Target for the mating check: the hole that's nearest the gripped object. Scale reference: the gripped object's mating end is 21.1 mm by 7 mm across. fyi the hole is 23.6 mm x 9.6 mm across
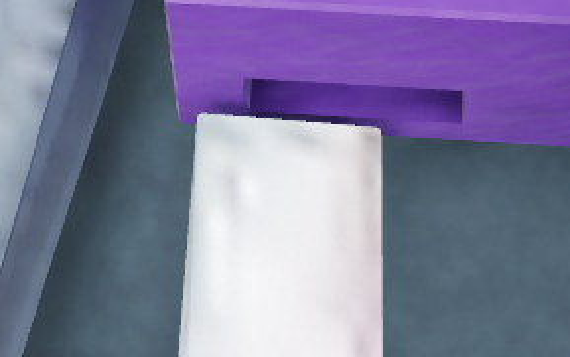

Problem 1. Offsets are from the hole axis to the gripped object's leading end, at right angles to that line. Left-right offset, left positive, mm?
6.9 mm

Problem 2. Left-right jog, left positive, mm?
-6.9 mm

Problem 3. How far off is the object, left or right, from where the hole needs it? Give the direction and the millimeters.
6.9 mm left

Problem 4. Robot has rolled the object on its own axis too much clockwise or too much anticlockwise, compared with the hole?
clockwise

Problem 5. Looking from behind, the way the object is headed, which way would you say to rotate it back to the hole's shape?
Counterclockwise.

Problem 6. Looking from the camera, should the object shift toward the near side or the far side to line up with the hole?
Near side

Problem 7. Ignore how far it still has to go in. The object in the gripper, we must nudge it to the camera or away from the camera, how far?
To the camera, 5.6 mm.
